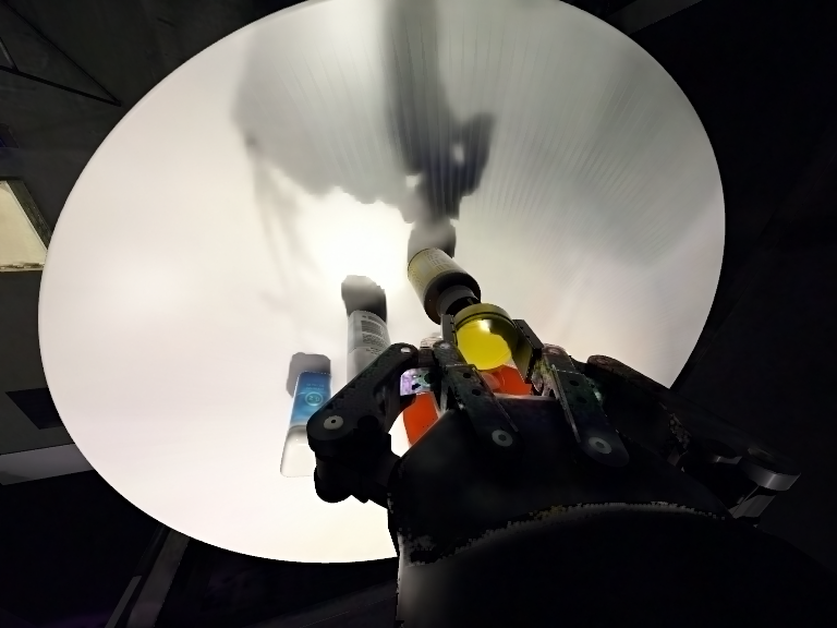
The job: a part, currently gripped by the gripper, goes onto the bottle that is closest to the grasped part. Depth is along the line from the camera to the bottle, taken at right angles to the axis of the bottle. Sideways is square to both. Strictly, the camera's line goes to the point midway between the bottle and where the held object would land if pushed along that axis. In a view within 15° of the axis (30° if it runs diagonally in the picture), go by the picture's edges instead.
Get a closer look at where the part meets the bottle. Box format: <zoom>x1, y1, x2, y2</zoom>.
<zoom>400, 260, 530, 390</zoom>
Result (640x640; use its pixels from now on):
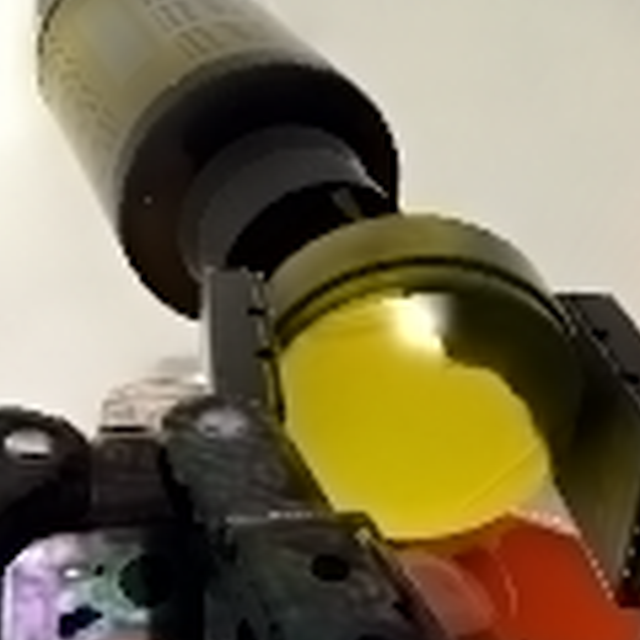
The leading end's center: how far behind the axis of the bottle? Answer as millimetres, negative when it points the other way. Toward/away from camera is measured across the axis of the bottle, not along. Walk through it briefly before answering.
Leading end at (397, 350), bottle at (318, 273)
Gap along the axis ≈ 34.2 mm
Pushed straight on, it lands at (301, 231)
Its miss has a component of 43.7 px toward the viewer
Scale that way ≈ 5.38 px/mm
Offset = 43.7 / 5.38 = 8.1 mm
Answer: -8.1
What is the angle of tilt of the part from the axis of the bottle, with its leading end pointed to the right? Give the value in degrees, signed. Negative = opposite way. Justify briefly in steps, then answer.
Leading end at (397, 350)
10 mm back along its center line: (410, 396)
If it were straight, that would be at (432, 393)
The difference has a component of 19.3 px to the left
At about 8.35 px/mm, that's 19.3 / 8.35 = 2.3 mm
Its rear end leans asin(2.3 / 10) = 13° that way, so its leading end points to the right
Answer: 13
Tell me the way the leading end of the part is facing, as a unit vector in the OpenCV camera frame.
[0.04, -0.51, 0.86]
